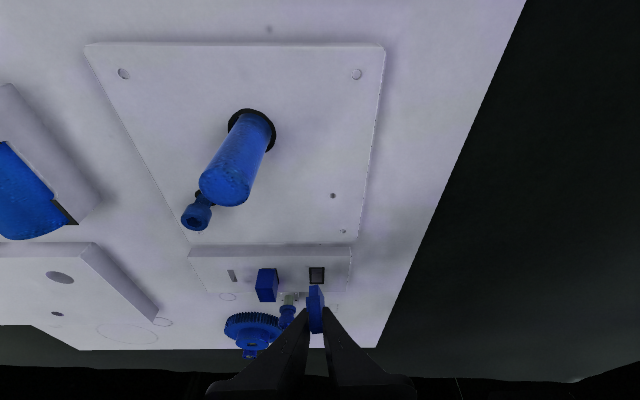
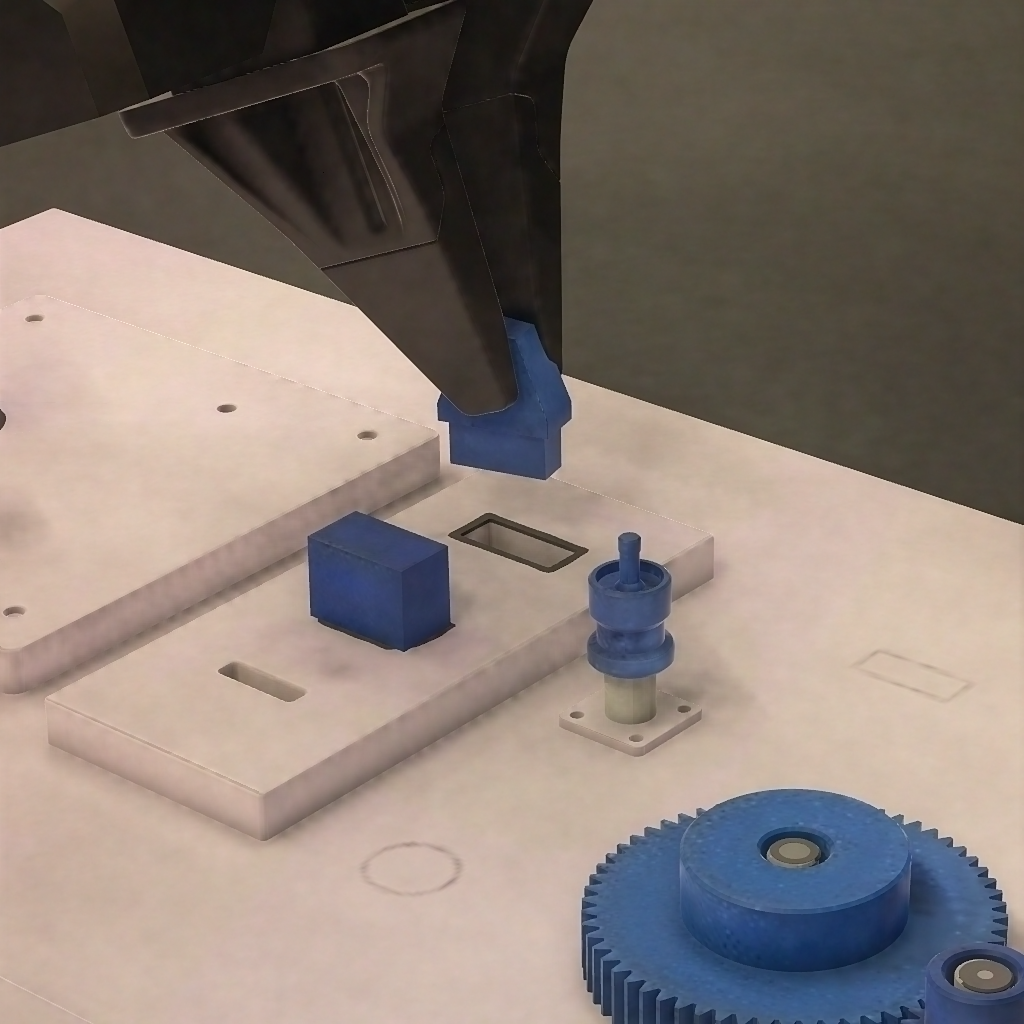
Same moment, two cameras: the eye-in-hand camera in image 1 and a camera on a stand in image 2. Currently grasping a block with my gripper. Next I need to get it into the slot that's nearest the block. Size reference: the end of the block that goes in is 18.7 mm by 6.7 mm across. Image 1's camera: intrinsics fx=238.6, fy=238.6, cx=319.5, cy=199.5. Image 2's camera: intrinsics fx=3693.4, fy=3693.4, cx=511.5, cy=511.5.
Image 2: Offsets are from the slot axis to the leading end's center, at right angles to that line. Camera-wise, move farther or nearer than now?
Nearer
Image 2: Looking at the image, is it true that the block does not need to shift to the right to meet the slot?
No
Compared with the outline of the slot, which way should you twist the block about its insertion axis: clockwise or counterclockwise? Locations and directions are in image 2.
Twist it clockwise.
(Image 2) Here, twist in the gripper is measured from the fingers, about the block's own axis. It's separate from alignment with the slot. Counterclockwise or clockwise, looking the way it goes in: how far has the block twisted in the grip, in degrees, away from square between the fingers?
counterclockwise, 11 degrees
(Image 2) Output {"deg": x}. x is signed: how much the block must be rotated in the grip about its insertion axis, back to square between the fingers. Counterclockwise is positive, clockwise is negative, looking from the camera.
{"deg": -11}
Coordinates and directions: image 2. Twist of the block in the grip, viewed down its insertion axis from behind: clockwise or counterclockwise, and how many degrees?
Counterclockwise 11°
